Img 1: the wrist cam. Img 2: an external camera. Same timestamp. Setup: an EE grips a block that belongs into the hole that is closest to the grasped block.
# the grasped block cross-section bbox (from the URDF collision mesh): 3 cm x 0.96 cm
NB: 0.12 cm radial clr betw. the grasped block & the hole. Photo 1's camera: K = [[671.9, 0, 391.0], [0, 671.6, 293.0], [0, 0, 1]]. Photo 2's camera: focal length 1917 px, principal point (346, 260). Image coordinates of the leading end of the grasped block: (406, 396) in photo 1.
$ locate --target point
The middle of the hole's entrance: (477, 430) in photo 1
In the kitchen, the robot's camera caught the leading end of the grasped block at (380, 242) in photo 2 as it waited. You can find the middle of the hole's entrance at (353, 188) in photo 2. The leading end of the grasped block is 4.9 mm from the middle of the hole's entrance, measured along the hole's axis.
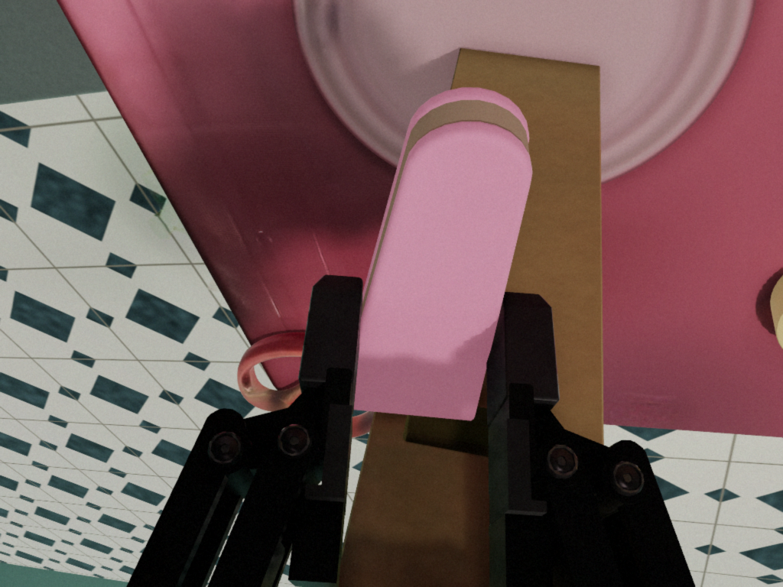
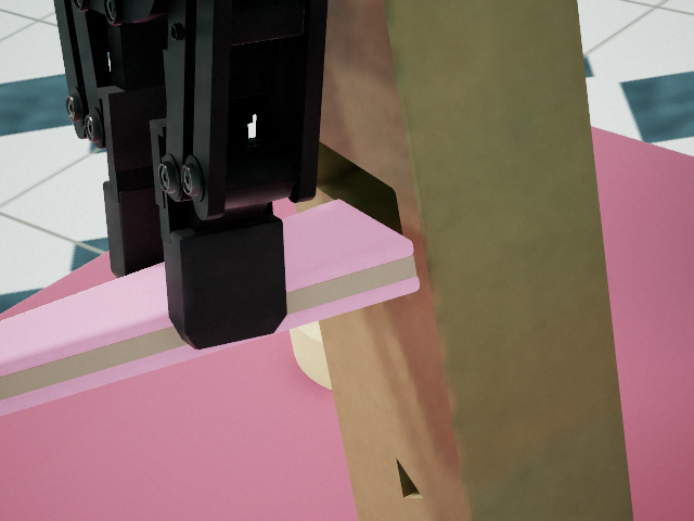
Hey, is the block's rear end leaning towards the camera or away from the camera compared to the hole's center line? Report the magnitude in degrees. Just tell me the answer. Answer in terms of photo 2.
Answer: 3 degrees away
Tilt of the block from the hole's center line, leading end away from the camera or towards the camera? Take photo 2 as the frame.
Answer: Towards
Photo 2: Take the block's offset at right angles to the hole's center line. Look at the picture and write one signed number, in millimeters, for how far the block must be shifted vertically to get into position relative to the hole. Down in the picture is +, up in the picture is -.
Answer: -10.8 mm
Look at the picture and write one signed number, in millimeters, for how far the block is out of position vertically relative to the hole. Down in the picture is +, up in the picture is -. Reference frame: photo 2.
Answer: +10.8 mm
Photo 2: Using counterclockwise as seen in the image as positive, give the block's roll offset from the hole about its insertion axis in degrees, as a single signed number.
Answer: 8
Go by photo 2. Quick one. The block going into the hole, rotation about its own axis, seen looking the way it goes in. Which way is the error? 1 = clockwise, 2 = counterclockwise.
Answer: 2
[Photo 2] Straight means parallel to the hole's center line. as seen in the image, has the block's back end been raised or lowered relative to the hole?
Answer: it's been raised.
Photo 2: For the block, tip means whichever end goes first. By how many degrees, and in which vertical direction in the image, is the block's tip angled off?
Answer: 5° down
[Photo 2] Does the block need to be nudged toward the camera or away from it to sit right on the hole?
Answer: Away from it
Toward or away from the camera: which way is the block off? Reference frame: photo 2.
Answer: Toward the camera
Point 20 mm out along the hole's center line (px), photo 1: (490, 383)
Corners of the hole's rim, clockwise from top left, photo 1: (411, 394), (551, 420), (549, 468), (401, 440)
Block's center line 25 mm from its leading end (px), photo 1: (422, 338)
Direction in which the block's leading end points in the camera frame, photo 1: [-0.11, 0.57, 0.81]
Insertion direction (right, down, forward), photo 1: [-0.03, 0.63, 0.77]
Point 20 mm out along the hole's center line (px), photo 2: (259, 228)
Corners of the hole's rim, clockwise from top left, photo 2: (305, 132), (395, 189), (405, 247), (316, 187)
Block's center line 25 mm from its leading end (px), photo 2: (251, 284)
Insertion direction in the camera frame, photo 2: [0.85, -0.38, 0.37]
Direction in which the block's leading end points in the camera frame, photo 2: [0.90, -0.29, 0.33]
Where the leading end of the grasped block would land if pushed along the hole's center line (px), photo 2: (404, 231)
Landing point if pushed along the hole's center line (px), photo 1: (405, 407)
